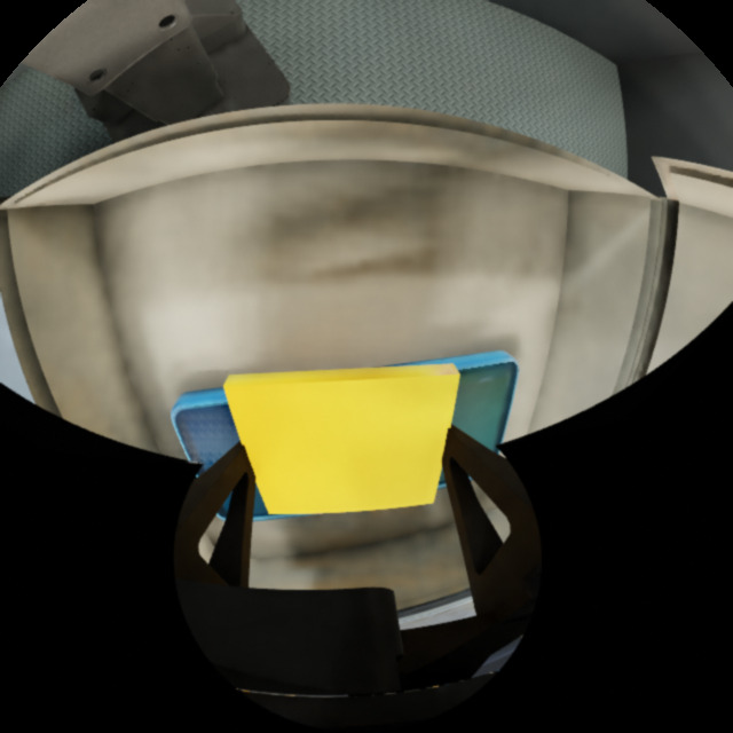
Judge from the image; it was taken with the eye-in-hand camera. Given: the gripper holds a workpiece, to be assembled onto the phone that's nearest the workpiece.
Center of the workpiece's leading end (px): (346, 447)
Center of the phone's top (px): (362, 455)
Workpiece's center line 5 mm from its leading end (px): (346, 455)
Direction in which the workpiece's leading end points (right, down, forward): [-0.09, -0.50, 0.86]
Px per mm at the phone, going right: 2.0
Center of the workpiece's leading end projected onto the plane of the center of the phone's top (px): (341, 429)
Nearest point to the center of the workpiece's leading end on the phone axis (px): (368, 473)
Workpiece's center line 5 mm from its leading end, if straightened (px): (348, 455)
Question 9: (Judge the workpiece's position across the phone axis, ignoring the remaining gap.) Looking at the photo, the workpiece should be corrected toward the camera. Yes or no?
No
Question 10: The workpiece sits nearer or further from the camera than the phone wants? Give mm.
Nearer, 19.4 mm.
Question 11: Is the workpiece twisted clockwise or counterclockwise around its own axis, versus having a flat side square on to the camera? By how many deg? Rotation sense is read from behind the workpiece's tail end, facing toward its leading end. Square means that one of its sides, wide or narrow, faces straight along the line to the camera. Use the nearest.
1 deg counterclockwise
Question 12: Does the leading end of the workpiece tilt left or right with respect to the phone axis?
Right
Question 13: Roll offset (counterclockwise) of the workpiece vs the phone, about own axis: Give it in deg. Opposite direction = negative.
-1
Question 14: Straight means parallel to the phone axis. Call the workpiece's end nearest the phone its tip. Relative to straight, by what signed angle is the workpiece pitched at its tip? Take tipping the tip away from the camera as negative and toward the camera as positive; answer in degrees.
+2°
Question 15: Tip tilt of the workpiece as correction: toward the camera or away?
As correction, the tip should be tilted 2° away from the camera.
